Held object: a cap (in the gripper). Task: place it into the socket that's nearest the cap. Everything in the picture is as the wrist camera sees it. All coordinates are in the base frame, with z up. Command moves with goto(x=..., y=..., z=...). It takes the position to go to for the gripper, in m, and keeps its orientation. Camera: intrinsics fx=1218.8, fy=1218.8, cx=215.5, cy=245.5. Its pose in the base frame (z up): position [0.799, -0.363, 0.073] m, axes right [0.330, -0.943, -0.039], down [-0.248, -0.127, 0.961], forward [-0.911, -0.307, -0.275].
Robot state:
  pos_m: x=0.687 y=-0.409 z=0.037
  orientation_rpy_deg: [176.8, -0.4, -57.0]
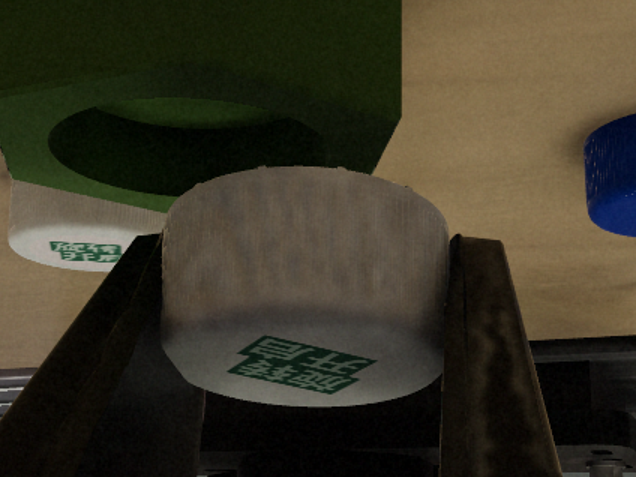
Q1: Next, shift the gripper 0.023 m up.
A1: goto(x=0.687, y=-0.409, z=0.060)
